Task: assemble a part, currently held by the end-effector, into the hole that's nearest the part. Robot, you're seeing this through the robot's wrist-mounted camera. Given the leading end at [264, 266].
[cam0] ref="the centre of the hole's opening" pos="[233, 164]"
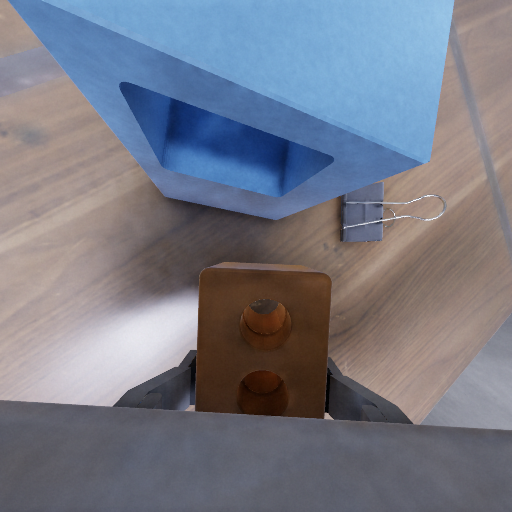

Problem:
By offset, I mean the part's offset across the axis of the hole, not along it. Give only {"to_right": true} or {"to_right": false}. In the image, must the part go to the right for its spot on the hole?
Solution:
{"to_right": false}
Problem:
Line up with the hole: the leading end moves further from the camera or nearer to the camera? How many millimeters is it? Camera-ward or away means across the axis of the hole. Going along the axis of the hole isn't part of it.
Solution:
nearer, 21.3 mm
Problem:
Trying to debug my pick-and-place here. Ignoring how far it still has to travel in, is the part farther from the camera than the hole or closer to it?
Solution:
Farther
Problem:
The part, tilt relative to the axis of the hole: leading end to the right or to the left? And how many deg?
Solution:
left, 6°
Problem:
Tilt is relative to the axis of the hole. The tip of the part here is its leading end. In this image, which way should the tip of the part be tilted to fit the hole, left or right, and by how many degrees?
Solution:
Right, 6 degrees
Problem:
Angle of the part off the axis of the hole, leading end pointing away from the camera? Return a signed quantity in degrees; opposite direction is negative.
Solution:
-1
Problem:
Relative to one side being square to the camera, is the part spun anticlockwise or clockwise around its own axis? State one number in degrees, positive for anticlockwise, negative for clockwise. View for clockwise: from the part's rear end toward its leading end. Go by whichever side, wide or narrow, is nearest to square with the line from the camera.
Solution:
-2
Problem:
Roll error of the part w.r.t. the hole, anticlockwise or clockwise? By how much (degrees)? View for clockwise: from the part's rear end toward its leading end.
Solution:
anticlockwise, 17°
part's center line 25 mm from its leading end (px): [262, 314]
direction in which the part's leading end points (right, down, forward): [0.04, -1.00, -0.03]
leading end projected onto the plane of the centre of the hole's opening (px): [274, 192]
